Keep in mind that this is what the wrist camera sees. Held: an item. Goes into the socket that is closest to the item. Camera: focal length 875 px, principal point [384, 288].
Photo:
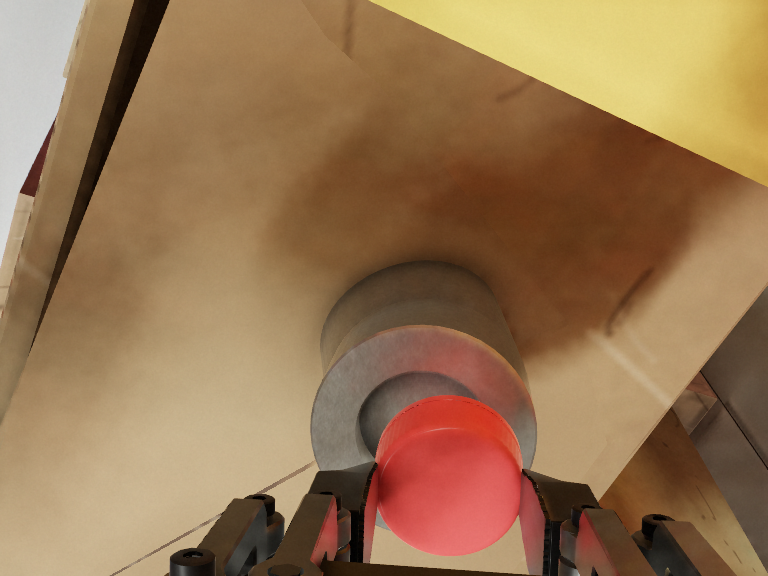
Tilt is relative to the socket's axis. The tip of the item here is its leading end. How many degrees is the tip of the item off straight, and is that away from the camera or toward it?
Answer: 3°, toward the camera

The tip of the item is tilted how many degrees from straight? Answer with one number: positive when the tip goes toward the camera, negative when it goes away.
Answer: +3°

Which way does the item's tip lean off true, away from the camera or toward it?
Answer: Toward

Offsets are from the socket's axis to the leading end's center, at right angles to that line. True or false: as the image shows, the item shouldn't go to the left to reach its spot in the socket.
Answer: False

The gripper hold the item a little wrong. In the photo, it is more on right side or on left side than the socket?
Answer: Right side

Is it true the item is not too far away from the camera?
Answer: Yes
